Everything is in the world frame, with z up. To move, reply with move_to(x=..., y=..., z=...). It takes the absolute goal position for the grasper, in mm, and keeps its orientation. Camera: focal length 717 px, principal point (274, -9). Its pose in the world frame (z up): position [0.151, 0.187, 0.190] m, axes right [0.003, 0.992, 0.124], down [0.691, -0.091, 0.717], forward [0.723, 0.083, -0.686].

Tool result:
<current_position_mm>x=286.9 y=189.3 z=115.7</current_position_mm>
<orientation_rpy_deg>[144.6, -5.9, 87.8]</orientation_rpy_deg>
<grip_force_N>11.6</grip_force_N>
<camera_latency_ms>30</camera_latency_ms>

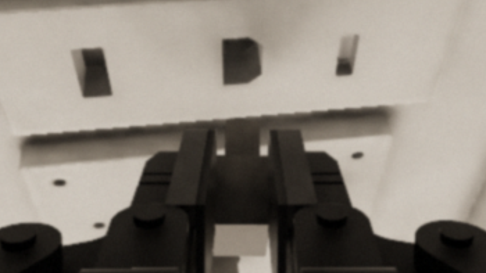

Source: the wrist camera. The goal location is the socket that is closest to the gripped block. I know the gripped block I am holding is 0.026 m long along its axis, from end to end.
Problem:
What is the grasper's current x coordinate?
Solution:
286.9 mm
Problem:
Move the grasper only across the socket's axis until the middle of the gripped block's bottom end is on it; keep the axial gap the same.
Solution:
move_to(x=279.5, y=191.3, z=115.7)
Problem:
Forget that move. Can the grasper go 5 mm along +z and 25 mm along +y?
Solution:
move_to(x=286.9, y=214.3, z=120.7)
